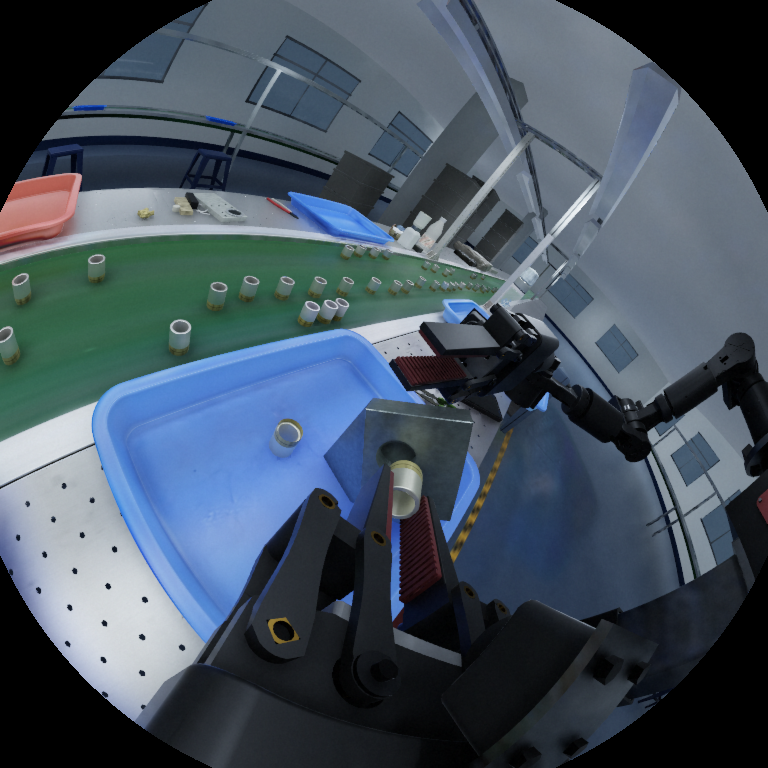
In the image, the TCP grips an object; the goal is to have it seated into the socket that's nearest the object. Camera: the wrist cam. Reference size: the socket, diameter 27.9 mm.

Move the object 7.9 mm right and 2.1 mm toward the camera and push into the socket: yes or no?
No. That move goes the wrong way. Shift the object 7.9 mm left and 2.1 mm toward the camera. Then guide it straight in.
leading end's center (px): (404, 475)
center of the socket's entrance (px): (396, 458)
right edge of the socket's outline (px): (416, 463)
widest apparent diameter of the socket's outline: 41 px
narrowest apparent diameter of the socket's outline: 35 px
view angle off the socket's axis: 29 degrees
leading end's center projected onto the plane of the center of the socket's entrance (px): (406, 463)
